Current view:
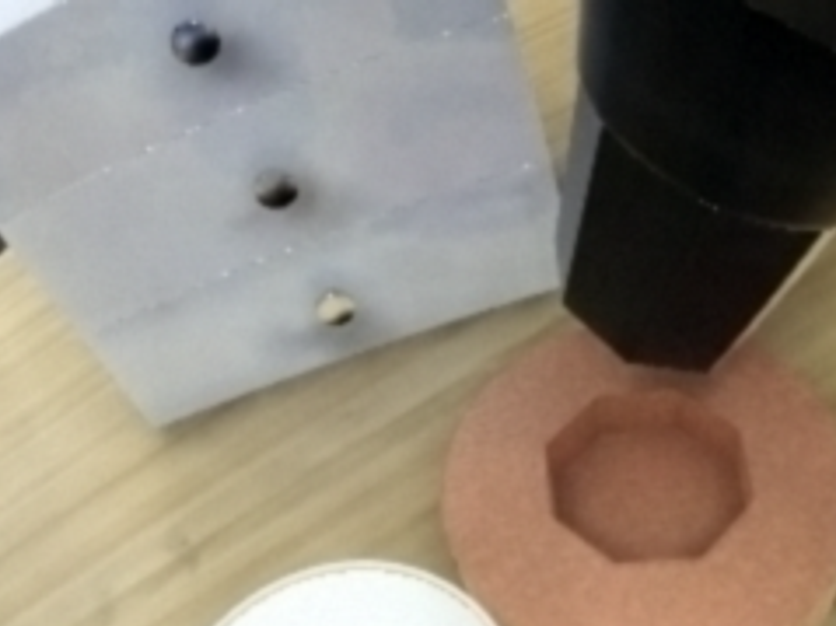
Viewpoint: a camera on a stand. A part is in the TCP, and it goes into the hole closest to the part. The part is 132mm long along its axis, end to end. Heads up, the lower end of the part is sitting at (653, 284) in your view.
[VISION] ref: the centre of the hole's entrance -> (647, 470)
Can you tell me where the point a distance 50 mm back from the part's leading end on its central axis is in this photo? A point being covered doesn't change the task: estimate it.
(716, 146)
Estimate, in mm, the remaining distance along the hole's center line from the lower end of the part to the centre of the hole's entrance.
44 mm
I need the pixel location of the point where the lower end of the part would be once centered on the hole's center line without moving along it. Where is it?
(637, 355)
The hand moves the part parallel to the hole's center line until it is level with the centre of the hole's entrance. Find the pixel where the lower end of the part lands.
(664, 401)
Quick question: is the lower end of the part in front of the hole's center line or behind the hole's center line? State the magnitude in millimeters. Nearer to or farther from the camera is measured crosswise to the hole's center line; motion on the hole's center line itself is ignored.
behind, 24 mm
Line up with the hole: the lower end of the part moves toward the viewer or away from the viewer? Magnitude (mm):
toward, 24 mm
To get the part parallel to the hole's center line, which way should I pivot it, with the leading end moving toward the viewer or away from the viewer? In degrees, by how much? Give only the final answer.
toward, 11°
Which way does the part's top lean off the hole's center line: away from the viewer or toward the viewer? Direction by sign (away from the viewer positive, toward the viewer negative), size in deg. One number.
-11
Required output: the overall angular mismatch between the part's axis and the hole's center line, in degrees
23°
